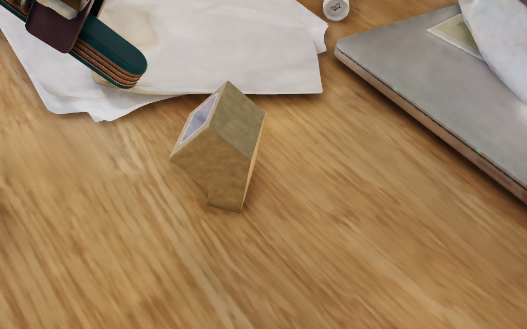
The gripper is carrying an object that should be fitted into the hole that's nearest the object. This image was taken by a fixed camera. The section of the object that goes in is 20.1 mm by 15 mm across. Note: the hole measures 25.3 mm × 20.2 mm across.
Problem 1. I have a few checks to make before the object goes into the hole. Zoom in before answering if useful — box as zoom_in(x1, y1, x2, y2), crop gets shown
zoom_in(30, 0, 260, 230)
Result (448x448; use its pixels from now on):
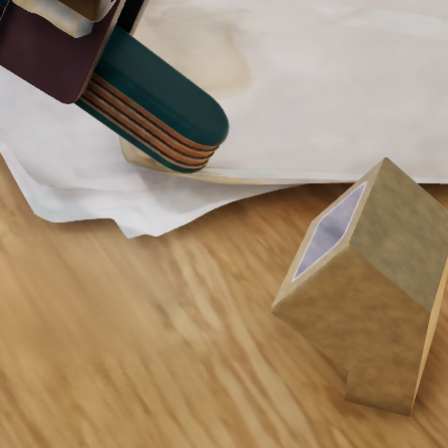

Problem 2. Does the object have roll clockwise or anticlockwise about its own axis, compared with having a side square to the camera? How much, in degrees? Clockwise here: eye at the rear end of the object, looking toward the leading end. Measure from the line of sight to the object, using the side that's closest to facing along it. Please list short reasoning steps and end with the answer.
Across its leading end, its midline runs from (202, 169) to (231, 132)
Square to the camera, that would run from (200, 173) to (233, 128)
So it's rolled about 35° clockwise
Answer: 35 degrees clockwise

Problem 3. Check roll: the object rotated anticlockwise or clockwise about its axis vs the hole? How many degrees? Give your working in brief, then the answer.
Across its leading end, its midline runs from (202, 169) to (231, 132)
Matched to the hole, that would run from (203, 167) to (230, 134)
So it's rolled about 5° anticlockwise
Answer: 5 degrees anticlockwise

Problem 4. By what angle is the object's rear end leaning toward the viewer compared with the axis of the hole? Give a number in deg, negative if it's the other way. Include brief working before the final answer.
If it were straight, the object would be seen about 85° from end-on
It's seen about 87° from end-on
Its rear end leans 87 - 85 = 2° away from the viewer, so its leading end points toward the viewer
Answer: -2

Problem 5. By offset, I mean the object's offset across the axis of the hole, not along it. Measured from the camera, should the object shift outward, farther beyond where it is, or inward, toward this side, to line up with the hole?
Inward

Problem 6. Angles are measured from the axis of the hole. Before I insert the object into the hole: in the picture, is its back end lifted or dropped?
Dropped

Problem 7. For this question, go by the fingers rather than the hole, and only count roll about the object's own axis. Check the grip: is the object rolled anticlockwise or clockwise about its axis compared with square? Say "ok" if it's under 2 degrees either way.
Anticlockwise
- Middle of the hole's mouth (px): (330, 229)
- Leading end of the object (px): (216, 151)
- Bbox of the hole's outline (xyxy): [292, 180, 366, 280]
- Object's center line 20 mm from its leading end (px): (151, 103)
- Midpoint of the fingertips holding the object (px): (63, 50)
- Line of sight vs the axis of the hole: 77 degrees
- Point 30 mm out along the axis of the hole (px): (236, 153)
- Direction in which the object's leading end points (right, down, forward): [0.77, 0.56, 0.32]
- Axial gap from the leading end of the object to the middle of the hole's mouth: 31.9 mm
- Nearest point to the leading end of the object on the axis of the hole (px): (230, 148)
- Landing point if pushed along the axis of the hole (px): (310, 227)
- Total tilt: 4 degrees
